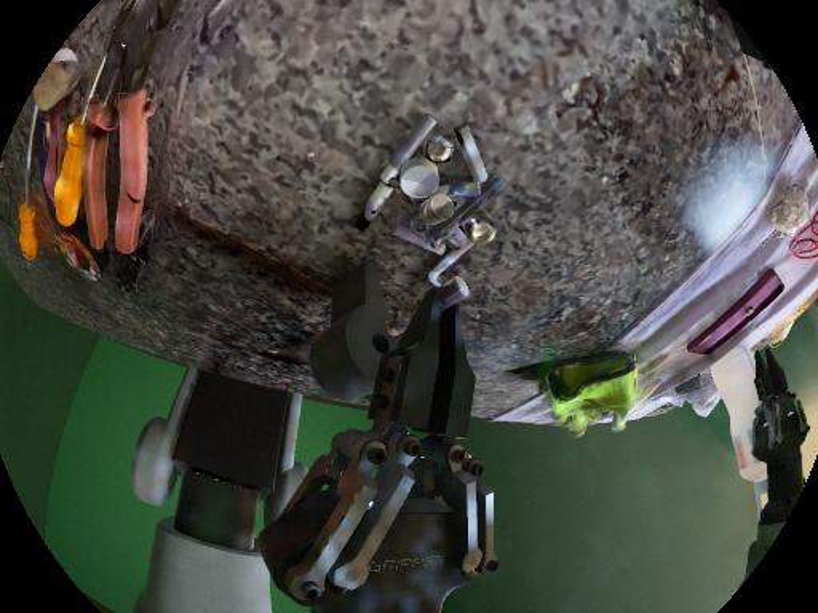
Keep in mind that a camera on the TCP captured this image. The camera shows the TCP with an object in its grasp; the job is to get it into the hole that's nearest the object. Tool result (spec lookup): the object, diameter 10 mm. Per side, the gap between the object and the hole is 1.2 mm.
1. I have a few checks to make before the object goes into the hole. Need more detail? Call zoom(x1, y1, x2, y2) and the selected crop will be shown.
zoom(280, 260, 440, 420)
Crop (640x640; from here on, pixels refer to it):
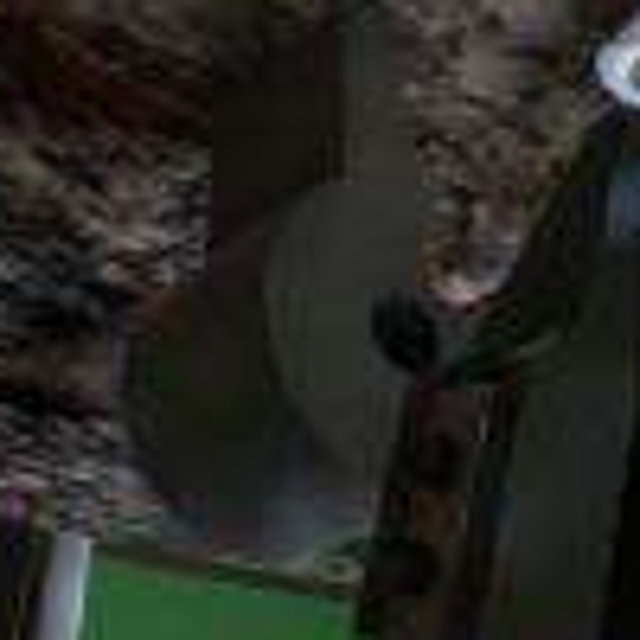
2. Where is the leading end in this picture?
[444, 268]
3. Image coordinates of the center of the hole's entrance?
[406, 333]
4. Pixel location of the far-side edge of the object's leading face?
[466, 257]
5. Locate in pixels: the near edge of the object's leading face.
[422, 280]
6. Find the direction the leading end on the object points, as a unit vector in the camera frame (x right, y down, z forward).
[-0.72, 0.43, 0.55]
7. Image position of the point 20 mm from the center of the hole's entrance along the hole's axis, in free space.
[510, 277]
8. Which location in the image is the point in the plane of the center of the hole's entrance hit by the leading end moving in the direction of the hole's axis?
[373, 310]
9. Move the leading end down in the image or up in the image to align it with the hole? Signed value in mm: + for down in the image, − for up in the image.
4.9
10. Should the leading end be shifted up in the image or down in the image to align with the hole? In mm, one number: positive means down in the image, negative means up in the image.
4.9
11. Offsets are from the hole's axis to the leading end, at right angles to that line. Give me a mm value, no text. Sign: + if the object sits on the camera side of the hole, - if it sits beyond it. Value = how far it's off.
3.5
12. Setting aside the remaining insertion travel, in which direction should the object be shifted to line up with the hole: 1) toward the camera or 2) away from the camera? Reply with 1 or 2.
2
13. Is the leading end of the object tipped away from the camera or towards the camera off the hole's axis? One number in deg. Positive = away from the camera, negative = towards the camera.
-1
